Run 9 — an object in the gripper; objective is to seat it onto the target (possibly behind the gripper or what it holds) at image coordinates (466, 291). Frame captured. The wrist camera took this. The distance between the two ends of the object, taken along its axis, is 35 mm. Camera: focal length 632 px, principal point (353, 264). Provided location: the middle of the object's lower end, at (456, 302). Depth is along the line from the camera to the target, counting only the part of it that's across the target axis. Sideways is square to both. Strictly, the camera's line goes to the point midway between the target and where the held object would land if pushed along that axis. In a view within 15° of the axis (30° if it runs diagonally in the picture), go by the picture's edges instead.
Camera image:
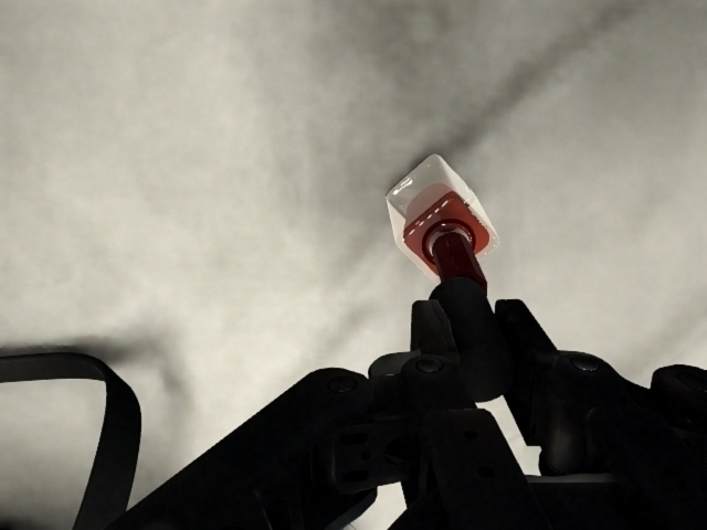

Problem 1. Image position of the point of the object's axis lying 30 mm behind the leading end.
(477, 364)

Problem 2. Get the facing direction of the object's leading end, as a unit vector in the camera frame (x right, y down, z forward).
[-0.02, -0.45, 0.89]

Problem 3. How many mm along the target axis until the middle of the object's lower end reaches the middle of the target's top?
4.3 mm

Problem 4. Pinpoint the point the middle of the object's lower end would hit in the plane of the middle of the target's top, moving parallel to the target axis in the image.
(454, 295)

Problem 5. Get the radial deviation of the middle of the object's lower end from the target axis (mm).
3.8 mm
